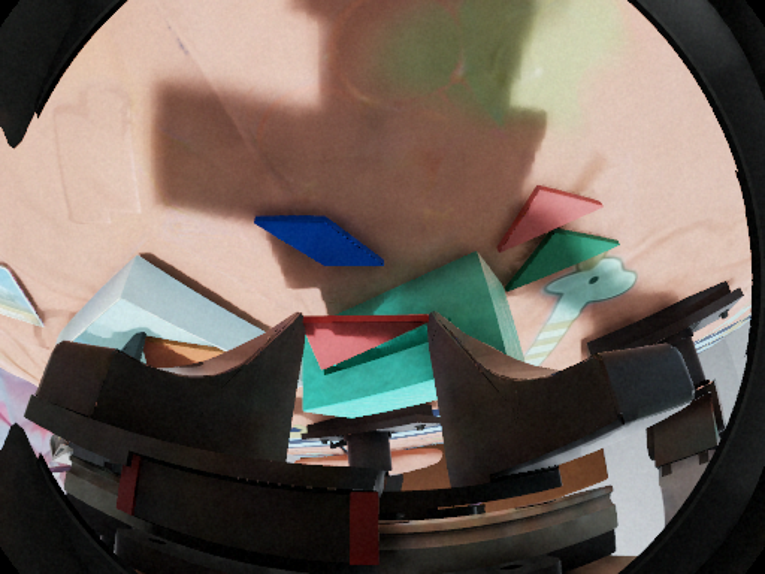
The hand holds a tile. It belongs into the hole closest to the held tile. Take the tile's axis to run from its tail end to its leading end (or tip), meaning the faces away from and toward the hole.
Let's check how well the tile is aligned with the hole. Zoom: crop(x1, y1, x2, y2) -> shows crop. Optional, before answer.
crop(290, 210, 540, 460)
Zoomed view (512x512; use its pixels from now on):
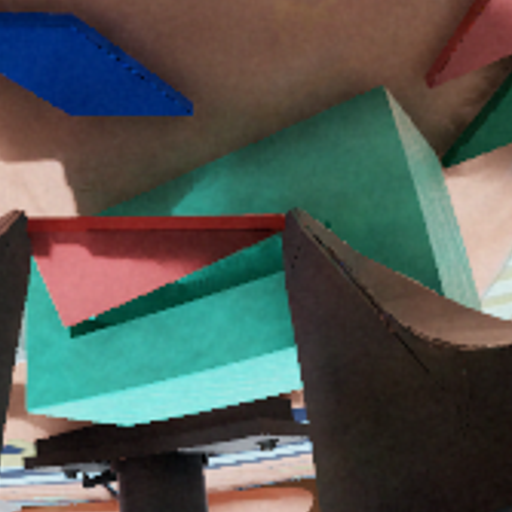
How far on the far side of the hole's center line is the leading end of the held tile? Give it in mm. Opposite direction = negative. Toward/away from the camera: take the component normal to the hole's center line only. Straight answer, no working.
3
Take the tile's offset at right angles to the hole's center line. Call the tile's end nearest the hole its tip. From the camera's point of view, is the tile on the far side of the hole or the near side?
The far side
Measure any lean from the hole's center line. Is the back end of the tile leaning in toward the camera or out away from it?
away
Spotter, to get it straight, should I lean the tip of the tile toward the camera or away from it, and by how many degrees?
Away from the camera, 10°
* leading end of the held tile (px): [159, 280]
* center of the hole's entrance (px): [184, 288]
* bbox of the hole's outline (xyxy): [68, 220, 336, 339]
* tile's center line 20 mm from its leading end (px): [101, 256]
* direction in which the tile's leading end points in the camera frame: [0.70, 0.41, 0.58]
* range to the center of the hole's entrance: 17.8 cm
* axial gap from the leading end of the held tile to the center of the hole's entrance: 7 mm
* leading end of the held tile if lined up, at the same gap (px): [169, 282]
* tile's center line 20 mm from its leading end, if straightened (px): [109, 261]
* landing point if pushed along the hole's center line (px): [175, 286]
